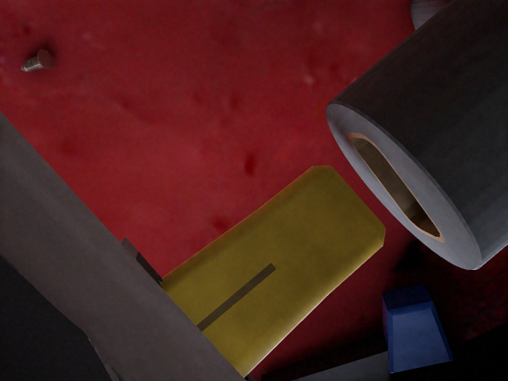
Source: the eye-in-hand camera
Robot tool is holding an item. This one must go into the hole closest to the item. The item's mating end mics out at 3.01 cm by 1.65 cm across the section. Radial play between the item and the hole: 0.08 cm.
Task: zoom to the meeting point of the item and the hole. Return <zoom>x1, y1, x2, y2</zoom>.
<zoom>198, 60, 508, 370</zoom>
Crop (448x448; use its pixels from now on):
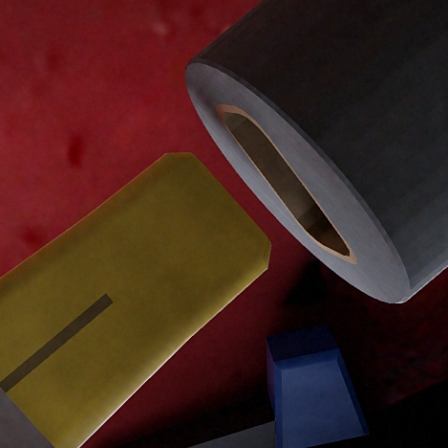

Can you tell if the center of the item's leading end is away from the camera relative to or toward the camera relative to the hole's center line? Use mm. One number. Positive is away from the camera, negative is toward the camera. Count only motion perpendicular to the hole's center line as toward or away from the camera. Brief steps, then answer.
Leading end at (228, 199), hole at (284, 183)
Gap along the axis ≈ 8.4 mm
Pushed straight in, it lands at (264, 170)
Its miss has a component of 6.2 px away from the camera
Scale that way ≈ 1.29 px/mm
Offset = 6.2 / 1.29 = 4.8 mm
So: 4.8

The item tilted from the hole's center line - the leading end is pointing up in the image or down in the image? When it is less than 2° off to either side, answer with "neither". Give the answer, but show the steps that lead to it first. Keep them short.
Leading end at (228, 199)
30 mm back along its center line: (101, 305)
If it were straight, that would be at (101, 305)
The difference has a component of 0.1 px down in the image
At about 5.59 px/mm, that's 0.1 / 5.59 = 0.0 mm
Its tail end leans asin(0.0 / 30) = 0° that way
So: neither

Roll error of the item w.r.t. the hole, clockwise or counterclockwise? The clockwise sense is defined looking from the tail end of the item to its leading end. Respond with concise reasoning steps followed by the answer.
Across its leading end, its midline runs from (185, 149) to (273, 251)
Matched to the hole, that would run from (189, 148) to (266, 249)
So it's rolled about 22° counterclockwise
So: Counterclockwise
